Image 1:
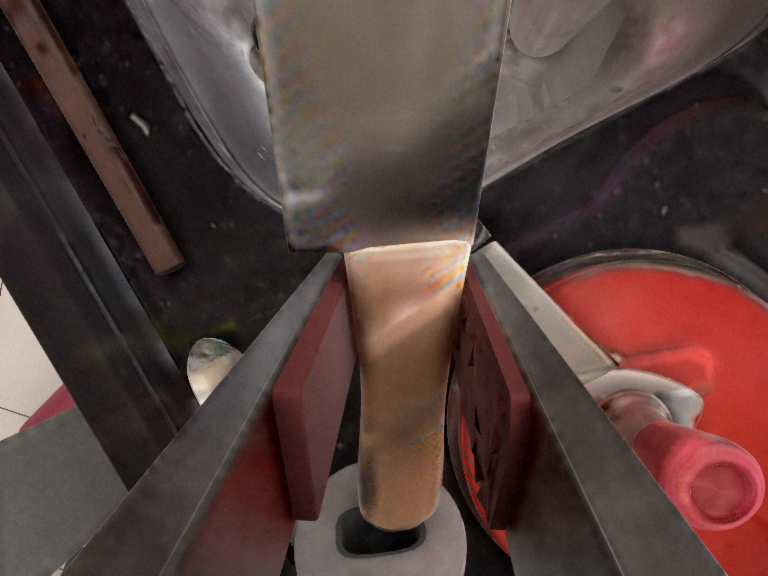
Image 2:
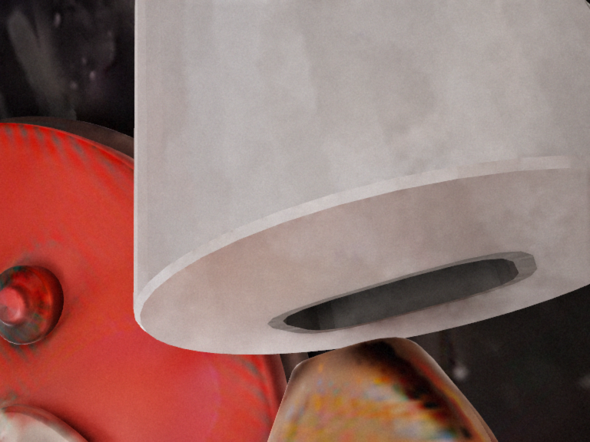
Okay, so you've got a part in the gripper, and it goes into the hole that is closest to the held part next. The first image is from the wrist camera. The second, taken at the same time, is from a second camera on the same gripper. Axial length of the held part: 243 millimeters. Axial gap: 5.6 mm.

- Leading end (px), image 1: [398, 511]
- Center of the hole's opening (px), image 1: [380, 528]
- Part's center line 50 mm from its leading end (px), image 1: [399, 436]
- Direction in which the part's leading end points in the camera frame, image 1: [0.02, 0.79, 0.61]
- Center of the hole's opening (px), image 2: [396, 300]
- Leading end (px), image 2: [360, 358]
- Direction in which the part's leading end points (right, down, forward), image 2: [-0.05, -0.78, 0.62]
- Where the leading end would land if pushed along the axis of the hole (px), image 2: [352, 315]
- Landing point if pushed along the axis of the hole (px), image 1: [397, 521]
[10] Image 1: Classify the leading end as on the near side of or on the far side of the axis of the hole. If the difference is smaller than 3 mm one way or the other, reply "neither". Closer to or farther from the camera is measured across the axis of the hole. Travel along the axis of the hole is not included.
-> neither
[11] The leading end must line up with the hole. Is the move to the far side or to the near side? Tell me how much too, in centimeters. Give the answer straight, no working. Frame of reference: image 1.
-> Near side, 0.23 cm
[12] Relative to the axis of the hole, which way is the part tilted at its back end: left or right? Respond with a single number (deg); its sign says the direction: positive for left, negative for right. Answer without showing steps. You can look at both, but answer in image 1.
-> 0
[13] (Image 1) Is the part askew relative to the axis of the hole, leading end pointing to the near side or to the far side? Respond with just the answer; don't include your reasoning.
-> Far side
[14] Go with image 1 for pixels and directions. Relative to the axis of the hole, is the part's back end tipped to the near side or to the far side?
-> Near side
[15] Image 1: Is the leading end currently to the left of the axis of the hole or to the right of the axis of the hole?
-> Right
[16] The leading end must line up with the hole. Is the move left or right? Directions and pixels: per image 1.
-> Left
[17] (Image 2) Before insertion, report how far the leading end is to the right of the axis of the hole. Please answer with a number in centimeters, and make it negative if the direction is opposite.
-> -0.59
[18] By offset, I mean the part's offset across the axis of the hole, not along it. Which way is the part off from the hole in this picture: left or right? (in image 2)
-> left
